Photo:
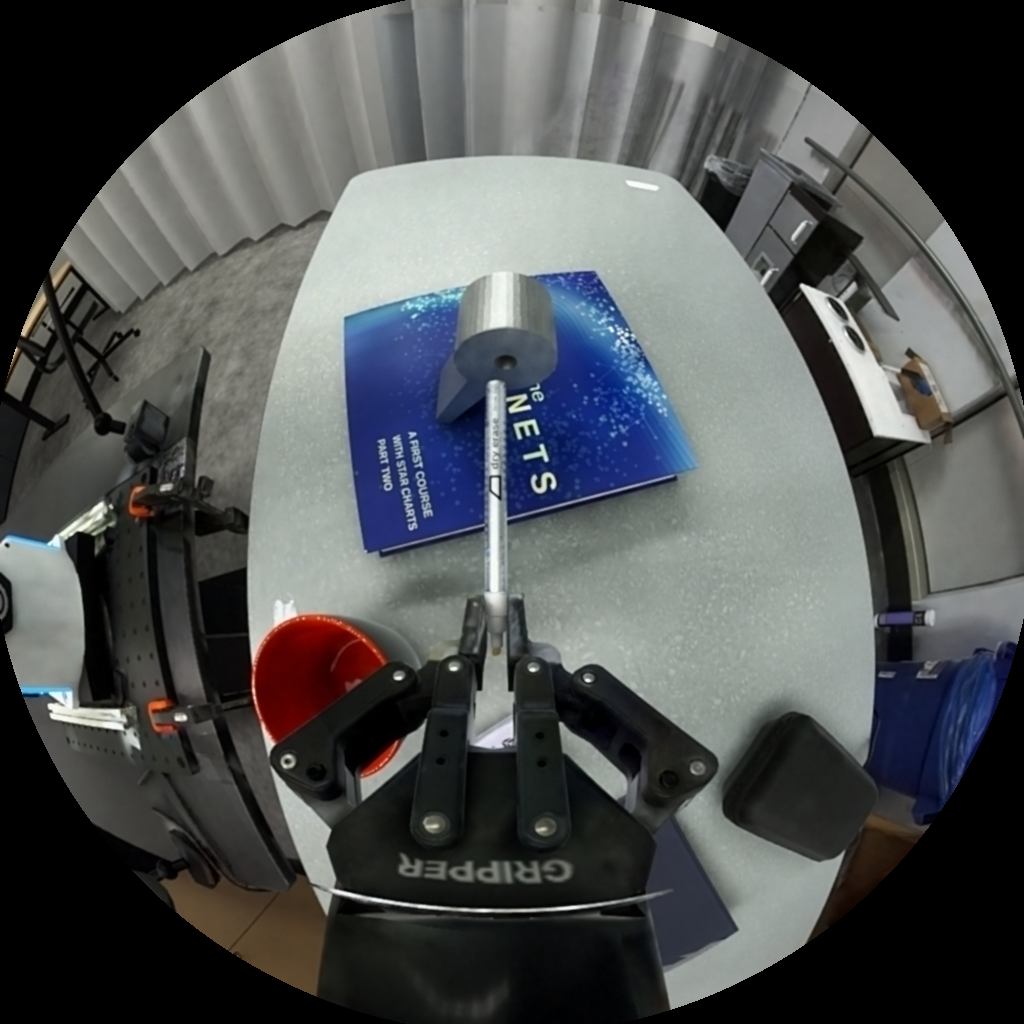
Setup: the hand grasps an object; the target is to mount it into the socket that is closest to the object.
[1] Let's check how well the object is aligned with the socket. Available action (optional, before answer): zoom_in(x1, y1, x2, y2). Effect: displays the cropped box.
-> zoom_in(410, 300, 550, 440)
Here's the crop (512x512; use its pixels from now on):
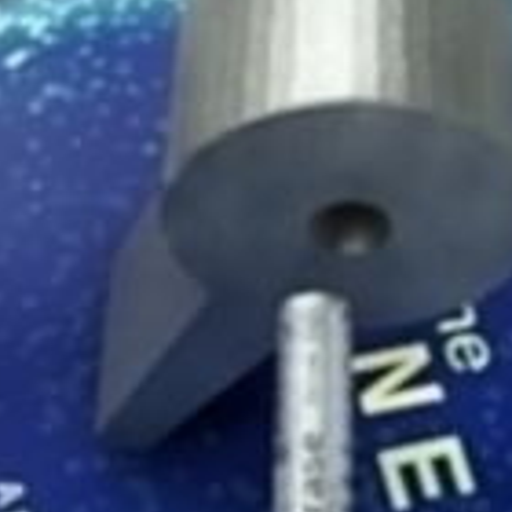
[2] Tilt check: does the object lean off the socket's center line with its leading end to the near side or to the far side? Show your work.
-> Leading end at [314, 307]
20 mm back along its center line: [314, 445]
If it were straight, that would be at [312, 436]
The difference has a component of 10.2 px to the far side
At about 3.76 px/mm, that's 10.2 / 3.76 = 2.7 mm
Its rear end leans asin(2.7 / 20) = 8° that way, so its leading end points to the near side
Answer: near side
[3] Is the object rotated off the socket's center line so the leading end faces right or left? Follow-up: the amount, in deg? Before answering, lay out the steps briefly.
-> Leading end at [314, 307]
20 mm back along its center line: [314, 445]
If it were straight, that would be at [312, 436]
The difference has a component of 1.0 px right
At about 7.87 px/mm, that's 1.0 / 7.87 = 0.1 mm
Its rear end leans asin(0.1 / 20) = 0° that way
Answer: 0 degrees
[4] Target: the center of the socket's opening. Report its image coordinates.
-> [350, 227]
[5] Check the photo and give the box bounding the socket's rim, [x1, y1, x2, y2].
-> [307, 201, 393, 252]
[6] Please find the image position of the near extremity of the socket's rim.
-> [351, 201]
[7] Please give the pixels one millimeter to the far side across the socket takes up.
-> 4.4
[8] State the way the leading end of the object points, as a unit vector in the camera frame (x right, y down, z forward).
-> [-0.01, -0.99, 0.11]
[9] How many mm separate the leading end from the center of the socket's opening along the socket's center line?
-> 13.5 mm
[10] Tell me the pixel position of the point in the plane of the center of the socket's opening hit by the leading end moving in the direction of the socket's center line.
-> [316, 228]
